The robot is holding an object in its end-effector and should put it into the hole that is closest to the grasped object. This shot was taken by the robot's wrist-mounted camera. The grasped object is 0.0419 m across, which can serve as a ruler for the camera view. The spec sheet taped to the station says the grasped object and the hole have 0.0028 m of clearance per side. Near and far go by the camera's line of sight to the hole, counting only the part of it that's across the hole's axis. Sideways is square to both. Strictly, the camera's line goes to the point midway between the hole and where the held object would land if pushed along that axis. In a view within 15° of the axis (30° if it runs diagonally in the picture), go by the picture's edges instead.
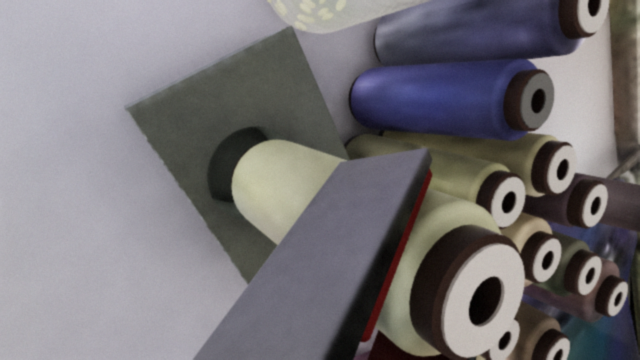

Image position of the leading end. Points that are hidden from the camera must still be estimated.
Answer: (270, 181)
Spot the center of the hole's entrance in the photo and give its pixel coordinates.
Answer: (256, 174)
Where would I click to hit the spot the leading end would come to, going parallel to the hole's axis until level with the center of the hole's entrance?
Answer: (266, 178)
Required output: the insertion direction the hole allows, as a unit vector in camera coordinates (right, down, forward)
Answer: [-0.48, -0.20, 0.85]
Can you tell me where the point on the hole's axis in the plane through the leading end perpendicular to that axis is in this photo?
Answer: (260, 177)
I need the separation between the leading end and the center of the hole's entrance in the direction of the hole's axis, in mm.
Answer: 5.4 mm
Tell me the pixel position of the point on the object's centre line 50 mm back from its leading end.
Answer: (318, 207)
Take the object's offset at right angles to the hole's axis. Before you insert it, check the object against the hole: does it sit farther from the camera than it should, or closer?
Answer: Farther
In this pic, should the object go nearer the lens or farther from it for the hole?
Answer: Nearer
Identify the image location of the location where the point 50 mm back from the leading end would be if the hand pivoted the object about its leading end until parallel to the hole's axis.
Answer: (319, 209)
